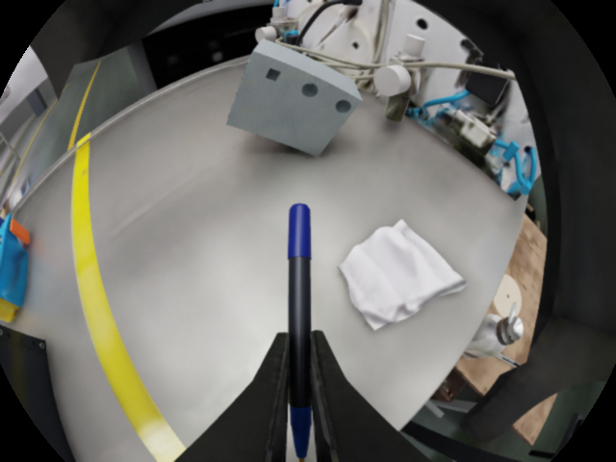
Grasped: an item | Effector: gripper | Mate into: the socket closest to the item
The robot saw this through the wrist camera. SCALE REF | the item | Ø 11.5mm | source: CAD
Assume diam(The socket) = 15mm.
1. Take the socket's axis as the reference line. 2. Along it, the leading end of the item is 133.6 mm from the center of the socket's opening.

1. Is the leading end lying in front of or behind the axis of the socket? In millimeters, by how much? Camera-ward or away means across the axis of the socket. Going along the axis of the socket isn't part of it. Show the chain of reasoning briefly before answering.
Leading end at (299, 207), socket at (309, 90)
Gap along the axis ≈ 133.6 mm
Pushed straight in, it lands at (302, 93)
Its miss has a component of 3.0 px away from the viewer
Scale that way ≈ 0.92 px/mm
Offset = 3.0 / 0.92 = 3.3 mm
Answer: behind, 3.3 mm

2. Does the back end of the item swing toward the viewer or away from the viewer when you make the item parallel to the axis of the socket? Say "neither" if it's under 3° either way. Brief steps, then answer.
Leading end at (299, 207)
50 mm back along its center line: (299, 305)
If it were straight, that would be at (298, 303)
The difference has a component of 3.5 px away from the viewer
At about 0.47 px/mm, that's 3.5 / 0.47 = 7.4 mm
Its back end leans asin(7.4 / 50) = 9° that way, so its leading end points toward the viewer
Answer: toward

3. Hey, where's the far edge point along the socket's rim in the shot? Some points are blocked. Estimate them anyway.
(309, 97)

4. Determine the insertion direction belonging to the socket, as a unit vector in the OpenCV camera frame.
[0.00, -0.86, 0.50]

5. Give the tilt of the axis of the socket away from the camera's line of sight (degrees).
25°

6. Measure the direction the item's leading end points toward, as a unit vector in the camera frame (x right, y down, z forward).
[-0.01, -0.93, 0.37]
